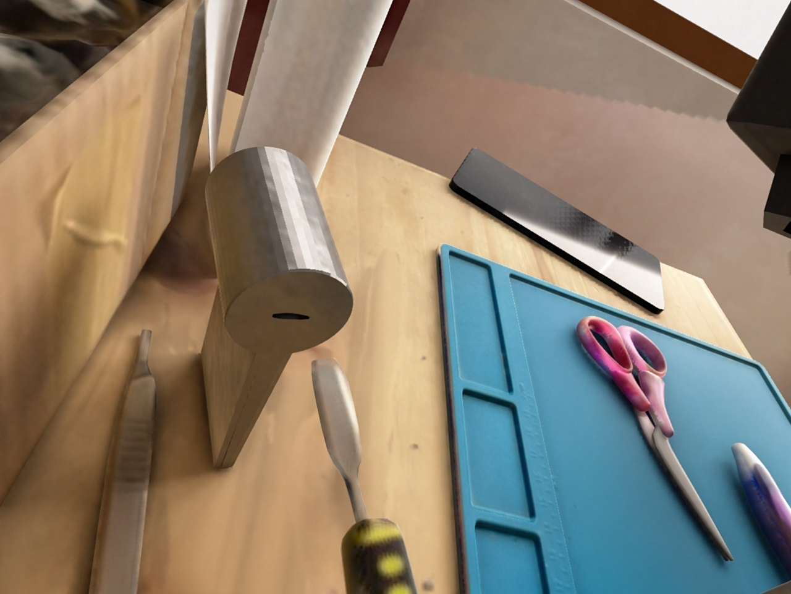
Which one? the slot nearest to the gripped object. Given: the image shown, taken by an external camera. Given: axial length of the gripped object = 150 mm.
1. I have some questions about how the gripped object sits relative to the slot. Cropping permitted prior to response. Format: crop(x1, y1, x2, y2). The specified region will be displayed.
crop(180, 240, 430, 490)
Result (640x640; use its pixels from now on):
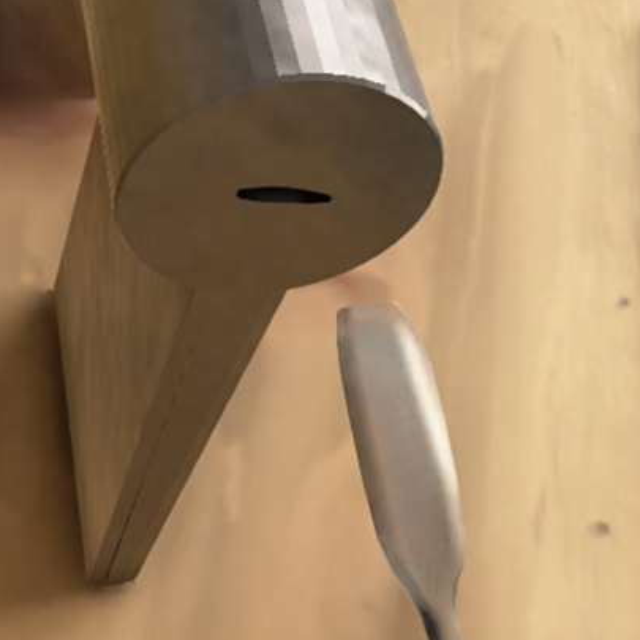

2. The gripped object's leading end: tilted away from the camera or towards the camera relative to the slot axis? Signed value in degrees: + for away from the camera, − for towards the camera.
0

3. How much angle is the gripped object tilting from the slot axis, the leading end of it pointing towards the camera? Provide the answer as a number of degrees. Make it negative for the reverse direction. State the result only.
0
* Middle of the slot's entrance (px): (285, 194)
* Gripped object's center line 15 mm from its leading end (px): (411, 462)
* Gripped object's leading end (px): (369, 303)
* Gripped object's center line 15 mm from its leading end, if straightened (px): (412, 461)
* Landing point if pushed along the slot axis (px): (331, 169)
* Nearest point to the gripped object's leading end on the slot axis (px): (319, 330)

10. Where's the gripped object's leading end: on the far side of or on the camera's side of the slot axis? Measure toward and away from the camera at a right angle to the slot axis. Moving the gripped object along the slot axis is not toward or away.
Camera's side

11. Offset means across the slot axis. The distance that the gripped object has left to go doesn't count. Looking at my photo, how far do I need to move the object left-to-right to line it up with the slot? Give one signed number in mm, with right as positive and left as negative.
-4.5 mm

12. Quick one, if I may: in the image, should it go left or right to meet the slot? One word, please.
left
